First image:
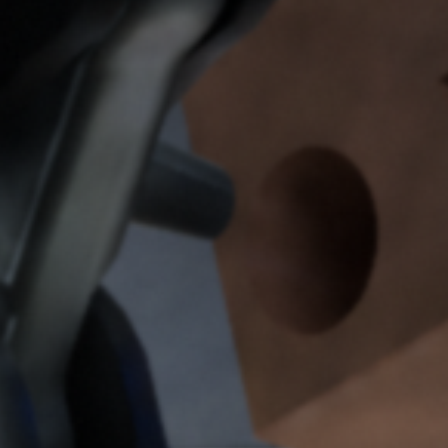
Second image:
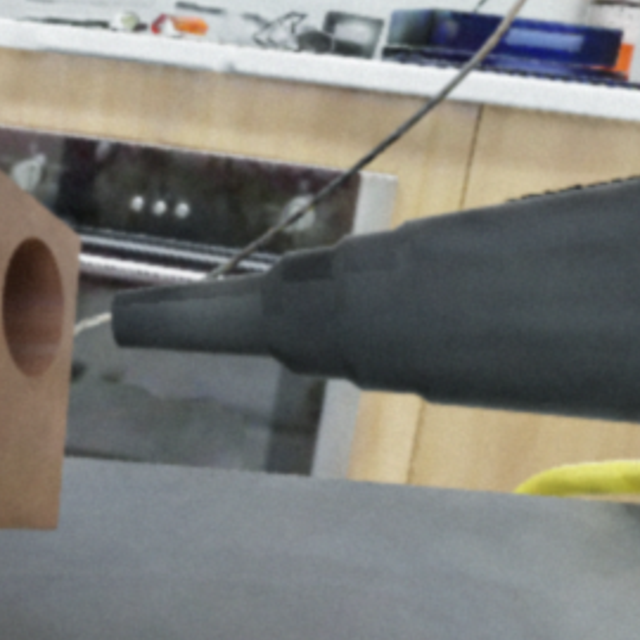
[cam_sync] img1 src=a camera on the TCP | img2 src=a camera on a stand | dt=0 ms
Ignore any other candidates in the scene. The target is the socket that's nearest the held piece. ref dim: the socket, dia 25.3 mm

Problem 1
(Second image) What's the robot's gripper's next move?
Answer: Move the held piece 2.6 mm toward the top of the picture and 2.2 mm nearer to the camera. Then slide it straight in.
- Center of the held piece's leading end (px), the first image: (209, 202)
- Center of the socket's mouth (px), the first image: (308, 237)
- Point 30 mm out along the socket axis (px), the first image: (149, 178)
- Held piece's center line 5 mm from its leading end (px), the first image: (183, 193)
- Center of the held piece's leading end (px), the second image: (120, 319)
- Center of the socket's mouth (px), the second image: (35, 306)
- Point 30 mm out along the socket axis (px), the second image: (193, 302)
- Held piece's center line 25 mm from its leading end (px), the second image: (261, 314)
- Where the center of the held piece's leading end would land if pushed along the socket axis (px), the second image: (40, 320)
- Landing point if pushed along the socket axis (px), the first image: (291, 233)
